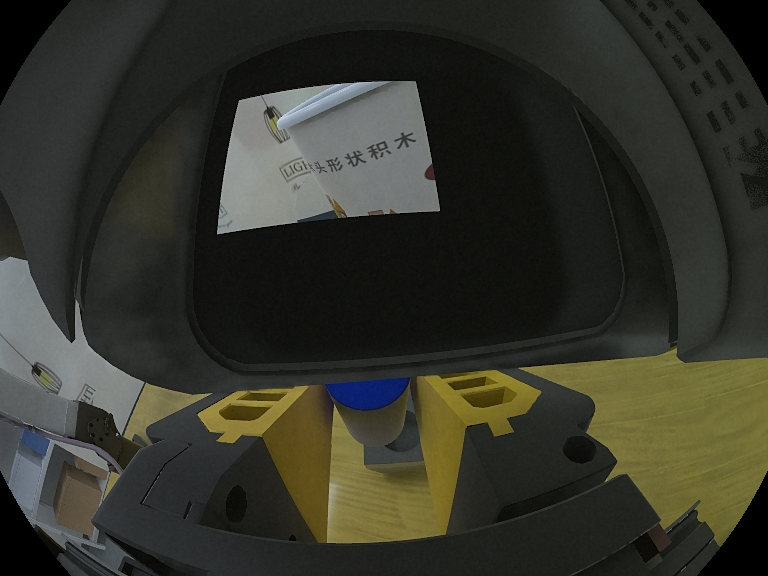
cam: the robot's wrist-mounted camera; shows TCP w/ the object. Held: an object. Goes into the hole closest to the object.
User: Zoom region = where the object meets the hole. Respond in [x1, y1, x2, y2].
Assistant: [300, 340, 480, 520]
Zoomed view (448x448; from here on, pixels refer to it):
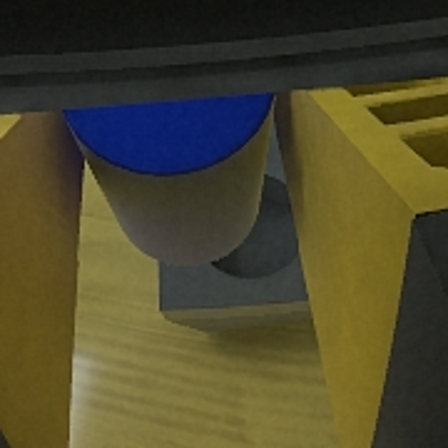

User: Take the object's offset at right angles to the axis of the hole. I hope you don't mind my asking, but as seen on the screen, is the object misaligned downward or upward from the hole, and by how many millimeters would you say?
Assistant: Downward, 9.8 mm

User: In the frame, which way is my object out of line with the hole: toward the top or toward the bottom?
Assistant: bottom

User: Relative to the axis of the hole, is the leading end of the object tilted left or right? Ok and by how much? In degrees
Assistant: 0°

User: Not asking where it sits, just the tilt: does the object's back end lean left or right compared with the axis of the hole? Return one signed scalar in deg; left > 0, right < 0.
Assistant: 0

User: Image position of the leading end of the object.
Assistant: [186, 198]

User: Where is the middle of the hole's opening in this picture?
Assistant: [250, 224]

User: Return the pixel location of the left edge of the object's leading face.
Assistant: [114, 196]

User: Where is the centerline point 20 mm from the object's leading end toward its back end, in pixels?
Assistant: [181, 165]

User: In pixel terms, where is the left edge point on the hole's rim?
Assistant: [192, 225]

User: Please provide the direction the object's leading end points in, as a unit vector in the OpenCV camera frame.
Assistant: [0.02, 0.67, 0.74]

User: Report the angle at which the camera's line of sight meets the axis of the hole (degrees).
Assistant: 14

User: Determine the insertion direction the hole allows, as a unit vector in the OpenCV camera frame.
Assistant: [0.02, 0.67, 0.74]

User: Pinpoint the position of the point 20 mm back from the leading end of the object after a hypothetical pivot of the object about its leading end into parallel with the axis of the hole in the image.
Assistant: [181, 166]

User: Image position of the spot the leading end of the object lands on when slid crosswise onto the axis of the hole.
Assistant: [258, 151]

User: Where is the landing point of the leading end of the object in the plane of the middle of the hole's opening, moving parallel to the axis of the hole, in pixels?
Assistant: [198, 258]
